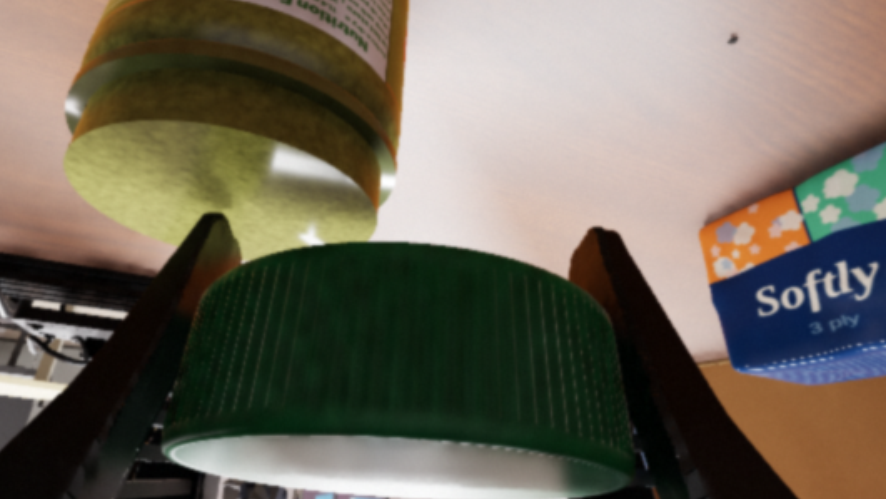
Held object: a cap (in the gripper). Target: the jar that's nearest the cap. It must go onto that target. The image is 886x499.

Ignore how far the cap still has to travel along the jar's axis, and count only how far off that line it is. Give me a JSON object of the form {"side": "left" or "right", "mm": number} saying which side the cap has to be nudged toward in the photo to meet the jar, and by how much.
{"side": "left", "mm": 34.4}
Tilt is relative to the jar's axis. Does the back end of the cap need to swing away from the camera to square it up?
Yes
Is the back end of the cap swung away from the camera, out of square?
No
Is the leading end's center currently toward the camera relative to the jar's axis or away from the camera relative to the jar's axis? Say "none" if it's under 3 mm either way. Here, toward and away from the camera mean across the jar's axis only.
Toward
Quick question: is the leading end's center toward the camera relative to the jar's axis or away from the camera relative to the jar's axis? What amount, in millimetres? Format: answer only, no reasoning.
Toward, 12.0 mm
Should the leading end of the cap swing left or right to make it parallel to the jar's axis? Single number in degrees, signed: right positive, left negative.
-1
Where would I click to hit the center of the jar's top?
[232, 211]
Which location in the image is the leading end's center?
[403, 342]
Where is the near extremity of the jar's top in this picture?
[214, 126]
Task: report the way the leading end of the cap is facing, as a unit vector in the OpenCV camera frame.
[0.05, -0.82, 0.58]
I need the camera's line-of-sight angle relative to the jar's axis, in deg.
66°
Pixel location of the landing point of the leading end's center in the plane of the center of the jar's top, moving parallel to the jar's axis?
[411, 212]
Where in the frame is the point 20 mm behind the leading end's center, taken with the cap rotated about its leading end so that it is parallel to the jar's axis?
[395, 477]
